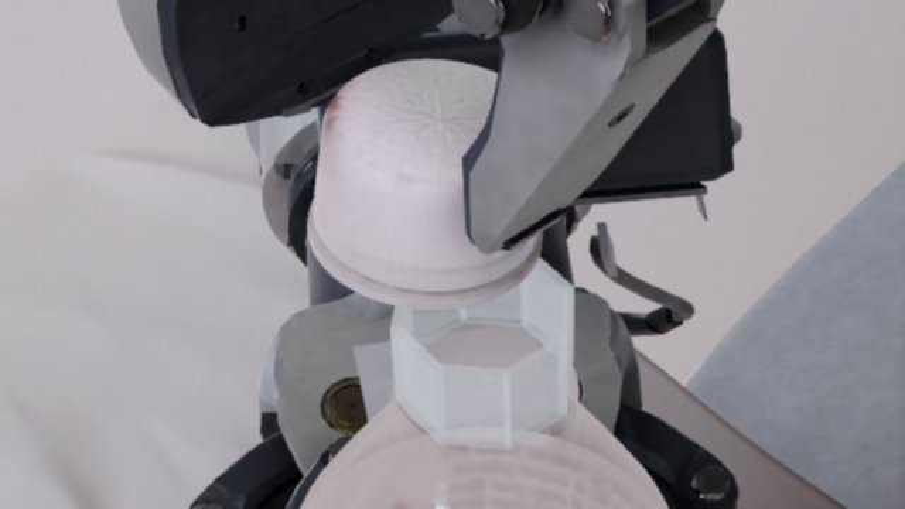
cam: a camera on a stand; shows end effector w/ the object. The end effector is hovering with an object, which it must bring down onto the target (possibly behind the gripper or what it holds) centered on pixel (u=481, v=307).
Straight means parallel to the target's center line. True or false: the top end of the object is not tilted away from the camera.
False

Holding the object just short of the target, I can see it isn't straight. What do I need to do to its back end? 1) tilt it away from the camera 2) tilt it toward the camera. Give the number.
2

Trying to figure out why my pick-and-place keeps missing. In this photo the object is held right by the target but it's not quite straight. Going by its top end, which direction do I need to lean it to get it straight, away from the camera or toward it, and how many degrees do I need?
Toward the camera, 6°

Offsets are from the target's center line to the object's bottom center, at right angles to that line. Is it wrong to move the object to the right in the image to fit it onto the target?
No

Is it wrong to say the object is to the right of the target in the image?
Yes

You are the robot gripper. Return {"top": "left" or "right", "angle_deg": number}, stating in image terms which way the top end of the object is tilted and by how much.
{"top": "right", "angle_deg": 6}

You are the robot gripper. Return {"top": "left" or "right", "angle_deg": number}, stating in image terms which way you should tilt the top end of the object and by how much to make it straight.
{"top": "left", "angle_deg": 6}

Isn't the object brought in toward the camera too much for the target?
No
